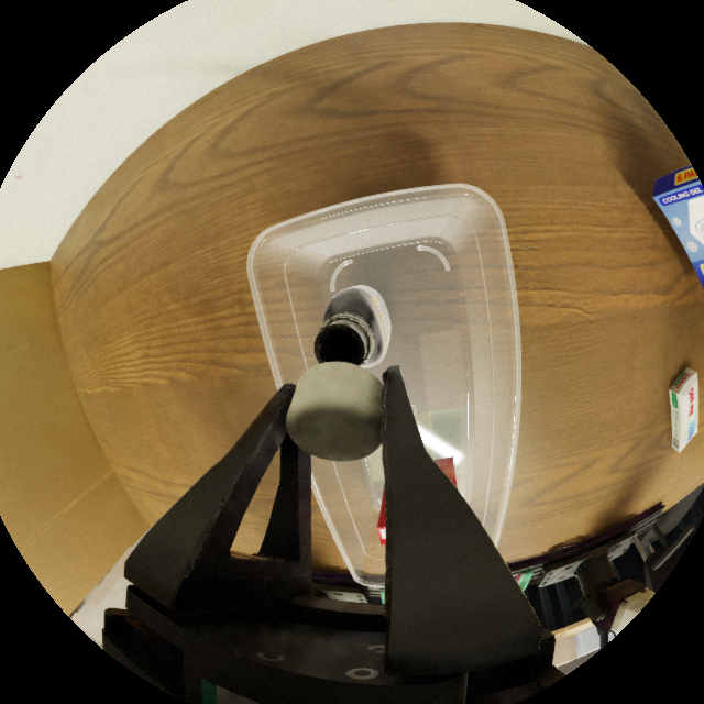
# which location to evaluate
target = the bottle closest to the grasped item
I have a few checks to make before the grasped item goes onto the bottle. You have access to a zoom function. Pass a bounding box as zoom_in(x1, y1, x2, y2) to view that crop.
zoom_in(240, 290, 440, 490)
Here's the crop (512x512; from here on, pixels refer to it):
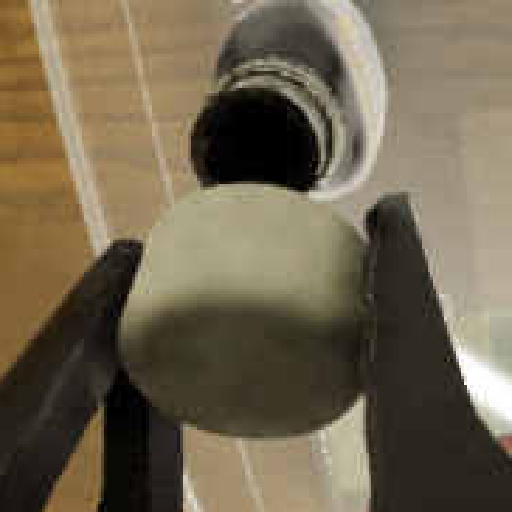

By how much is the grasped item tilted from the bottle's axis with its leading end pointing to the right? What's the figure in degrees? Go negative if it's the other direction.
-5

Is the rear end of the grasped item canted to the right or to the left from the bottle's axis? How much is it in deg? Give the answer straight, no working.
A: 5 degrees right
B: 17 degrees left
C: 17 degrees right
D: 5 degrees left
A

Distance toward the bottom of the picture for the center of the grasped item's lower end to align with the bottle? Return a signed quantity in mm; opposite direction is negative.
-4.8

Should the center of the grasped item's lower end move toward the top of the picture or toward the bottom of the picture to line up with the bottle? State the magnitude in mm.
4.8 mm up

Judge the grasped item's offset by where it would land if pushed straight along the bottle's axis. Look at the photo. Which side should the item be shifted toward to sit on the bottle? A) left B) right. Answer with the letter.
A

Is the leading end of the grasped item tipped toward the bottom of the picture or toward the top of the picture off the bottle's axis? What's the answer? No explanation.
Up

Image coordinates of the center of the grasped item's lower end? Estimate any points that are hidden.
x=257, y=276

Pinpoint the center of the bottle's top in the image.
x=252, y=153

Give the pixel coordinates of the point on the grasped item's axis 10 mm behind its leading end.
x=247, y=335

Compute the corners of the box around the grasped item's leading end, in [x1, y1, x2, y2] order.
[144, 181, 374, 352]

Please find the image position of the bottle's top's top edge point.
x=251, y=86

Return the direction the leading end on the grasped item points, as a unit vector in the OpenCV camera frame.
[0.09, -0.55, 0.83]

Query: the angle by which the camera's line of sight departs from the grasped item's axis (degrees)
44

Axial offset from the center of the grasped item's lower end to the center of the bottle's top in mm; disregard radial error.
38.6 mm

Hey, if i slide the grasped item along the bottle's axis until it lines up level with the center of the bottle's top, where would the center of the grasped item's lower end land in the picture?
x=308, y=182

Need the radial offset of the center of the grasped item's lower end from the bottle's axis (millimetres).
11.2
